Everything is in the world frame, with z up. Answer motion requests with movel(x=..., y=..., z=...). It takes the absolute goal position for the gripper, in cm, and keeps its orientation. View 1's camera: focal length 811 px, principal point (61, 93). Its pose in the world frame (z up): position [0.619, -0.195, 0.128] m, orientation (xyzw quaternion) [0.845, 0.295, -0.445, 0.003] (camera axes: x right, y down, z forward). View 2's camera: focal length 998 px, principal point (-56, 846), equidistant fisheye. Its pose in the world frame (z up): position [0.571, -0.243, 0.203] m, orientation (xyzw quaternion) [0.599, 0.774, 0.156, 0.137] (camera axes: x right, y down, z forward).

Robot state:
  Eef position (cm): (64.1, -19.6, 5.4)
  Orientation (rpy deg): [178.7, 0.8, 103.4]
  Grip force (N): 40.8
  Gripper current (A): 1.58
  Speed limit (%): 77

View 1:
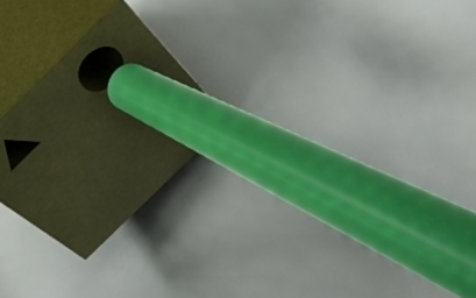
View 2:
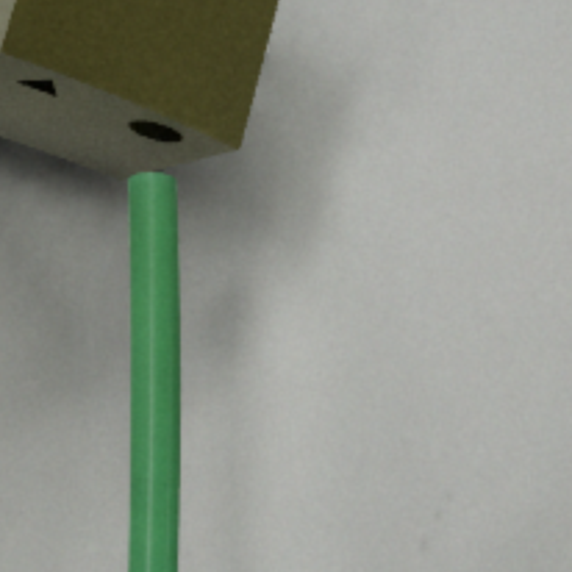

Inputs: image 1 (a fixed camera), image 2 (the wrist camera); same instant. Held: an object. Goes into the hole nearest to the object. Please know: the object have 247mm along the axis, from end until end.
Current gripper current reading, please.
1.58 A
